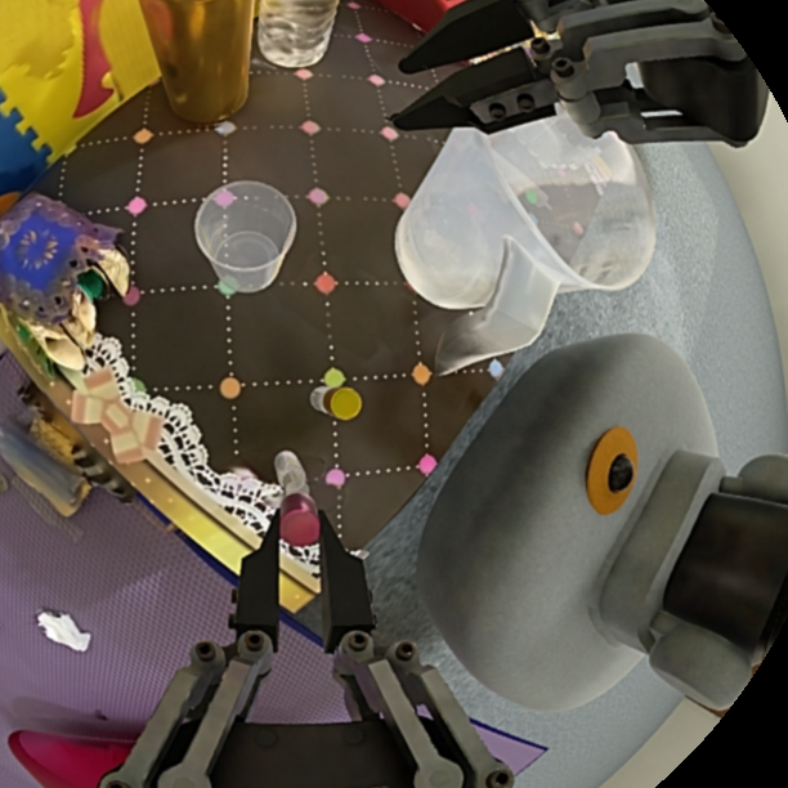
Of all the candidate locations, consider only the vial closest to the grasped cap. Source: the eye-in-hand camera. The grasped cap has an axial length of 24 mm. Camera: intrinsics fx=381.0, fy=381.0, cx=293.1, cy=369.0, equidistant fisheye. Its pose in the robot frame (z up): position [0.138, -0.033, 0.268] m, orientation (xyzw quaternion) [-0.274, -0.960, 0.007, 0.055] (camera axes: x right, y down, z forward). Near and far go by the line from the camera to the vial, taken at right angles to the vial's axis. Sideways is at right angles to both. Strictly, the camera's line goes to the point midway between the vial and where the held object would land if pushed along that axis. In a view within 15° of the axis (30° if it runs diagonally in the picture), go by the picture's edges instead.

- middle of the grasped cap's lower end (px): (297, 510)
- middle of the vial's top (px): (297, 491)
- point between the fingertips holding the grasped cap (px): (299, 510)
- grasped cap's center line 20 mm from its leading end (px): (299, 526)
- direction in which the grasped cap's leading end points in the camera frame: [-0.03, 0.03, 1.00]
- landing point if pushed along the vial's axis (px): (290, 492)

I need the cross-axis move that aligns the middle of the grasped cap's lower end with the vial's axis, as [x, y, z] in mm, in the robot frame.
[-3.1, 1.4, 0.0]

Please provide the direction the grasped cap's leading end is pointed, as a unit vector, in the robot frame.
[-0.06, 0.03, -1.00]

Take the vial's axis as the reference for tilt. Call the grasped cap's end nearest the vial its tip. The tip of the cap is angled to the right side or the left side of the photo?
It is angled to the right side.

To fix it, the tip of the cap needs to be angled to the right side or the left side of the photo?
It needs to be angled to the left side.

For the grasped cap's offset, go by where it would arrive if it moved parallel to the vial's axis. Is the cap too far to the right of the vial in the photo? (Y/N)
N

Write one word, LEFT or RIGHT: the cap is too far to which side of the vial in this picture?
LEFT

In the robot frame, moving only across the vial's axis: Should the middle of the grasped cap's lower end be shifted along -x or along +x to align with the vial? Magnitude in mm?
-x, 3 mm

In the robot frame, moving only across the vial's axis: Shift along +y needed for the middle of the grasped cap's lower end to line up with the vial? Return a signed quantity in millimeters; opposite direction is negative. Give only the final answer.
1
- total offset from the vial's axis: 3 mm
